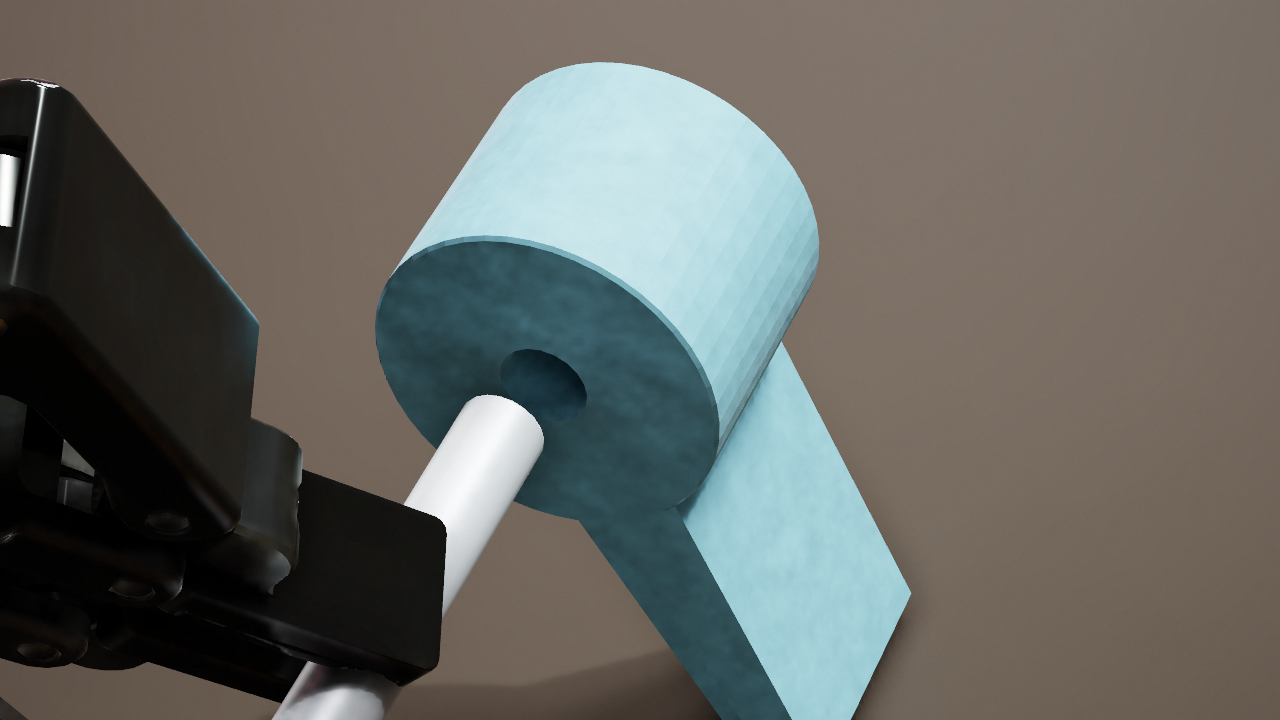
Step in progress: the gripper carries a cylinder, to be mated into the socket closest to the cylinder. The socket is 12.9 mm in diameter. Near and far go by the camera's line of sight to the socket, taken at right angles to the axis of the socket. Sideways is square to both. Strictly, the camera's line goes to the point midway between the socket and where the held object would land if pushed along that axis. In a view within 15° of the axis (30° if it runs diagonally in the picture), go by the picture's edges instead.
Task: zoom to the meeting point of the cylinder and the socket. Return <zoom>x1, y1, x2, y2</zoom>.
<zoom>370, 240, 710, 580</zoom>
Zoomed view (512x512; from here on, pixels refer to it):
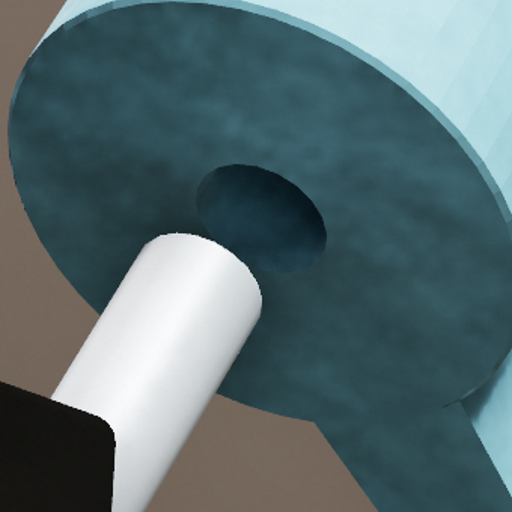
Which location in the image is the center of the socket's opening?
[261, 218]
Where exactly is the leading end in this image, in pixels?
[201, 282]
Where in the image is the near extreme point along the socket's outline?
[285, 178]
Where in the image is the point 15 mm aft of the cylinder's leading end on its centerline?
[133, 395]
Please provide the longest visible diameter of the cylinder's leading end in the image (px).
136 px
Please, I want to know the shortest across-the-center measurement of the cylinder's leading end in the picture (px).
87 px
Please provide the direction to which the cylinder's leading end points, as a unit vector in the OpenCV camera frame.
[0.37, -0.65, 0.67]
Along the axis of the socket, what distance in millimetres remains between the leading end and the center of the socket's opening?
12.8 mm
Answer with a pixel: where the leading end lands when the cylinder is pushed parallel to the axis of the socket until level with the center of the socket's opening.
[257, 191]
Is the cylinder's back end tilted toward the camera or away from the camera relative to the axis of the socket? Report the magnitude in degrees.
0°
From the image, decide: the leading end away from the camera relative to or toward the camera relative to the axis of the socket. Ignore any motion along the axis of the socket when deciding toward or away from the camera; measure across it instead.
toward
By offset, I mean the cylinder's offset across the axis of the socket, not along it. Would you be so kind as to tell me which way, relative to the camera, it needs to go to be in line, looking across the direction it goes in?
Away from the camera
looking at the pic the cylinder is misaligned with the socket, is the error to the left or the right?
to the left
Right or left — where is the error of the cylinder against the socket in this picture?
Left
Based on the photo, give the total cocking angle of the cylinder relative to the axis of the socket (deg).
0°
